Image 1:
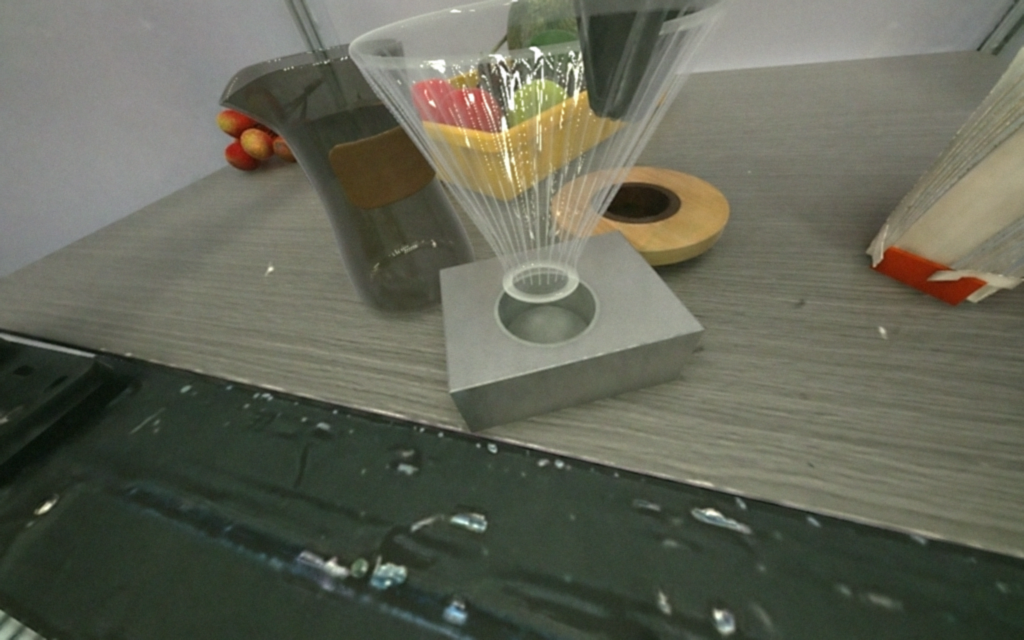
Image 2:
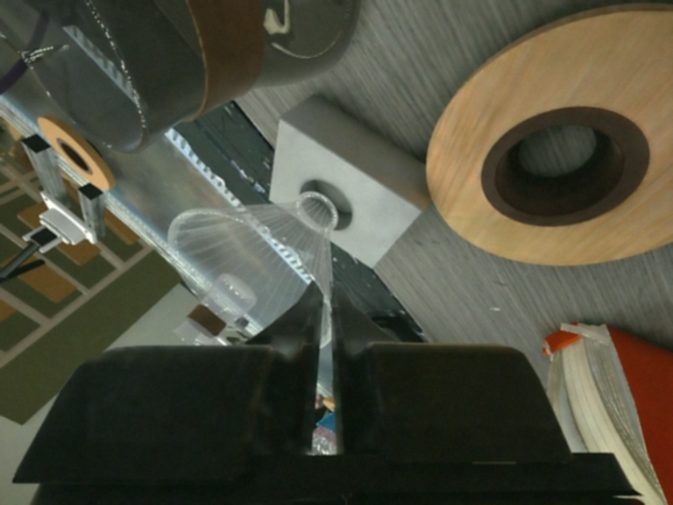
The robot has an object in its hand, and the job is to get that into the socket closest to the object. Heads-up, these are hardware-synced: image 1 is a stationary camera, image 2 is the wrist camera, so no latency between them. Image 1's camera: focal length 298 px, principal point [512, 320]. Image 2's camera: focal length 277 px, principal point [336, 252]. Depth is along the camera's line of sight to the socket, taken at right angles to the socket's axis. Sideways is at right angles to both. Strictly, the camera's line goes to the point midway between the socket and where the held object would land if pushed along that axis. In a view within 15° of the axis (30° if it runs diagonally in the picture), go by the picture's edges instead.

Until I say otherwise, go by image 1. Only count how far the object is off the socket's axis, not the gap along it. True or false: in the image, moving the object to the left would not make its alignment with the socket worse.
False
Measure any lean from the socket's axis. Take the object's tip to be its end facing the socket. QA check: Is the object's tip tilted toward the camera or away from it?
The tip is tilted 10° toward the camera.
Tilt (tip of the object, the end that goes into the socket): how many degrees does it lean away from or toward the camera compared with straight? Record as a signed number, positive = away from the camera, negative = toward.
-10°
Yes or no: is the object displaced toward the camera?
No
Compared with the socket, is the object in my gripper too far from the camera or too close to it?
It's too far from the camera.
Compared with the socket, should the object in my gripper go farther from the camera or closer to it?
It should go closer to the camera.
